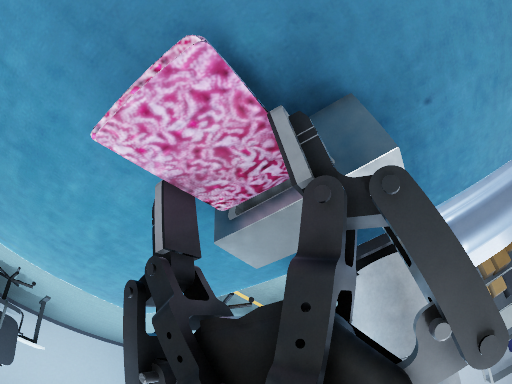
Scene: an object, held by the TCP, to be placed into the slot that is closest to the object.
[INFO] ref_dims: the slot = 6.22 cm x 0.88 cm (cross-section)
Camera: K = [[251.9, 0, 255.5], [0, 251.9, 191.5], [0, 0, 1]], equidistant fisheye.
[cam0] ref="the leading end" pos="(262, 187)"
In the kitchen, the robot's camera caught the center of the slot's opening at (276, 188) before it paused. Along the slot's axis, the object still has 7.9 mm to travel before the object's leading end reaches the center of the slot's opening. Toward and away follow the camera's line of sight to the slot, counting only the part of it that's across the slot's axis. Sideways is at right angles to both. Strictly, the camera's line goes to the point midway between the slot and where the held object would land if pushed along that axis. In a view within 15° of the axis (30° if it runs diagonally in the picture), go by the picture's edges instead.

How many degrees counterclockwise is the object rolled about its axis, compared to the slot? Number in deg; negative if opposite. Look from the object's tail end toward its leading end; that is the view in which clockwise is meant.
-1
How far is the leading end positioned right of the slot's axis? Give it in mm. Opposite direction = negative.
-5.4
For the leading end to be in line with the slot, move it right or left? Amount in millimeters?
5.4 mm right
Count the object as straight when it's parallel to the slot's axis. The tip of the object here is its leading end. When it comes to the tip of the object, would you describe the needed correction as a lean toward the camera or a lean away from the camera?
Toward
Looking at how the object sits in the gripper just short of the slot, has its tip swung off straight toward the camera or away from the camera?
Its tip has swung 14° away from the camera.
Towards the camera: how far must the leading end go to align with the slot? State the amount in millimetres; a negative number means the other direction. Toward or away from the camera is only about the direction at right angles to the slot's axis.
-0.2
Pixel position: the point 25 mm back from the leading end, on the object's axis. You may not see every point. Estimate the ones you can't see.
(237, 167)
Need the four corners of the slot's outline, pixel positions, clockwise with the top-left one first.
(234, 205), (321, 158), (325, 168), (235, 216)
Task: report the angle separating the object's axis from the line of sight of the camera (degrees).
38
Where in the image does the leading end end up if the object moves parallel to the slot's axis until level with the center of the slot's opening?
(270, 195)
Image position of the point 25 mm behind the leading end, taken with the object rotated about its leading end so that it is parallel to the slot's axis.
(235, 160)
